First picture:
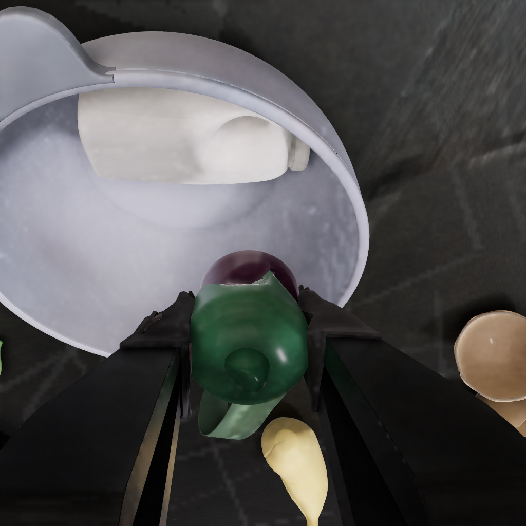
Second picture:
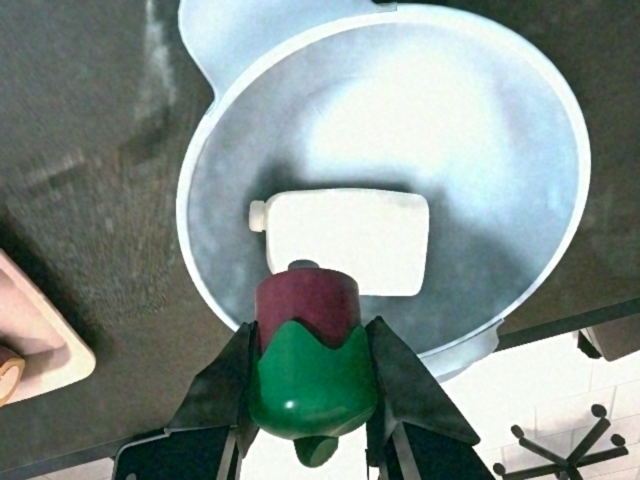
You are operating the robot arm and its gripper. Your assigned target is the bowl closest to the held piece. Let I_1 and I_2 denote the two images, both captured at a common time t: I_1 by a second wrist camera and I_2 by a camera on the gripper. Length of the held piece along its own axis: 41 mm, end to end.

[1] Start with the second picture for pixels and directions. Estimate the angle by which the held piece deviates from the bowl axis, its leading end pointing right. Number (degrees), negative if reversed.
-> 5
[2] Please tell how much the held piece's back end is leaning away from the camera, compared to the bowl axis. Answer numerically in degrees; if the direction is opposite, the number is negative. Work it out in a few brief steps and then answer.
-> If it were straight, the held piece would be seen about 42° from end-on
It's seen about 65° from end-on
Its back end leans 65 - 42 = 23° away from the camera, so its leading end points towards the camera
Answer: 23
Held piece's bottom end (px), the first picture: (249, 294)
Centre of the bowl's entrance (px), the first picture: (167, 259)
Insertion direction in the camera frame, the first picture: [-0.02, -0.74, 0.68]
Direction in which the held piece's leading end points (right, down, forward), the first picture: [-0.02, -0.41, 0.91]
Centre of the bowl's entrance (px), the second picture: (385, 239)
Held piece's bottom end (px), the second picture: (306, 289)
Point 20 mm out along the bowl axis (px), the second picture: (402, 283)
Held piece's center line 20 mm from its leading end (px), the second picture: (310, 366)
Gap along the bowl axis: 16.8 mm
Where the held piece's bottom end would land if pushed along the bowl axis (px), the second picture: (304, 252)
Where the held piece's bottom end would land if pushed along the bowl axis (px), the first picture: (248, 250)
